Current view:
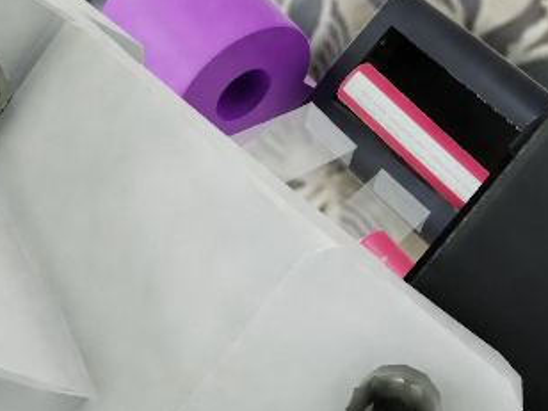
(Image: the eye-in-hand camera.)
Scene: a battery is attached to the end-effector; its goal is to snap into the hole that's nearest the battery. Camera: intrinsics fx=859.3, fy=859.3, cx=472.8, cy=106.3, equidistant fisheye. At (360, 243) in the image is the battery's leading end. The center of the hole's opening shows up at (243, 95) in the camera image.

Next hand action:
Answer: Move the battery 3 mm to the right and 7 mm away from the viewer. Then guide it straight in.
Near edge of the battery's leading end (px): (354, 237)
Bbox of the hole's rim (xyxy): [216, 68, 270, 120]
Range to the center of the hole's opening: 19.5 cm
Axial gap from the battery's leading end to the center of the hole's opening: 47 mm
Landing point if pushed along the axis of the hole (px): (222, 91)
